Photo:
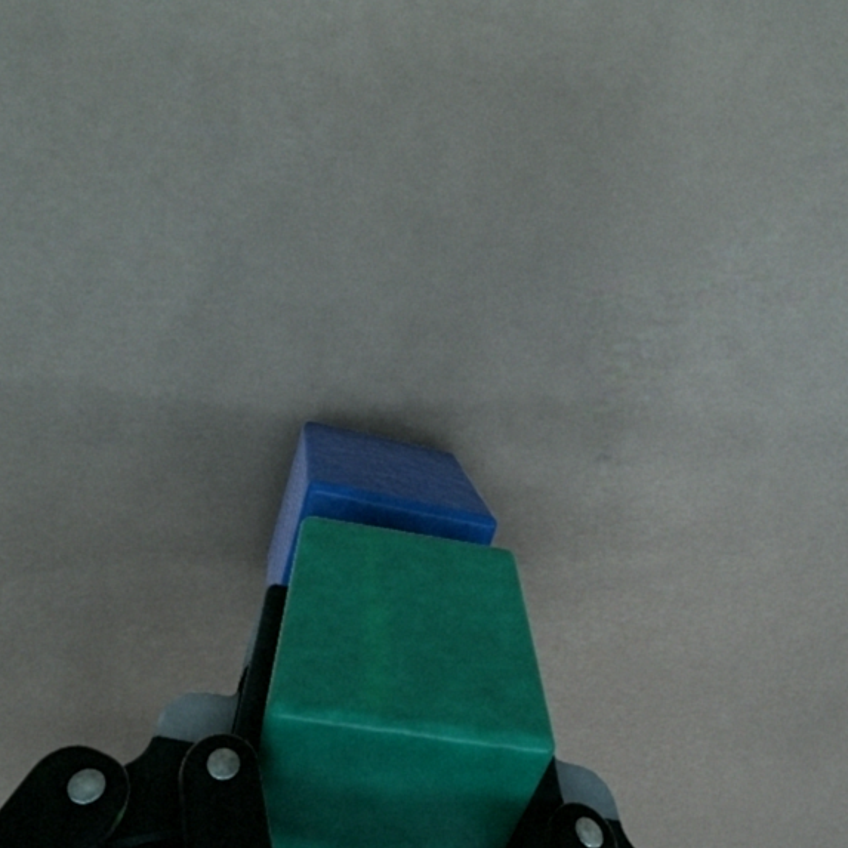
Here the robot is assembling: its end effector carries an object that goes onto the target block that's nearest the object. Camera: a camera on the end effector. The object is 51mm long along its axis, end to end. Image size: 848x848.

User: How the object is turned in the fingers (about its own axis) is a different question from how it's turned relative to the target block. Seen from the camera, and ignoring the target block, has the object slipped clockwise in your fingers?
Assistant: No
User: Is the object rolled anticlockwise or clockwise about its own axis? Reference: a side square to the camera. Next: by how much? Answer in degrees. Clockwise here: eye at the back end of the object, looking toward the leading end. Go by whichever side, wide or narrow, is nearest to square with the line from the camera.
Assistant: clockwise, 12°
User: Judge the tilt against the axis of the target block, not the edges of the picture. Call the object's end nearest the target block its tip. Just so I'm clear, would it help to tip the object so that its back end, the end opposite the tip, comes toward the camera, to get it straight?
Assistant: Yes
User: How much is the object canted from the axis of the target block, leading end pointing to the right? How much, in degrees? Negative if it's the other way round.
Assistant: 11
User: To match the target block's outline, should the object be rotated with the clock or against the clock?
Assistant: with
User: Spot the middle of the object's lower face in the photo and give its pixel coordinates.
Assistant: (389, 607)
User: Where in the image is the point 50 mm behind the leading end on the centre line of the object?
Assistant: (386, 816)
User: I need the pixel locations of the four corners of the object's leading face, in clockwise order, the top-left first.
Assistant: (304, 511), (515, 546), (460, 688), (274, 662)
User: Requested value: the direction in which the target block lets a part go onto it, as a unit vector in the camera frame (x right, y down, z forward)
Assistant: [-0.18, -0.26, 0.95]
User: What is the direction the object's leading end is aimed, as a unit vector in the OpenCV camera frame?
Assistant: [-0.02, -0.47, 0.88]
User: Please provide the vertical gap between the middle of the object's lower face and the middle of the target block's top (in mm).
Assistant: 9.1 mm
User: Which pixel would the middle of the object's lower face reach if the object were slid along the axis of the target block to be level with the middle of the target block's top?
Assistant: (384, 587)
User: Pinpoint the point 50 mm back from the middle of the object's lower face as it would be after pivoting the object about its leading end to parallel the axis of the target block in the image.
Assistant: (429, 768)
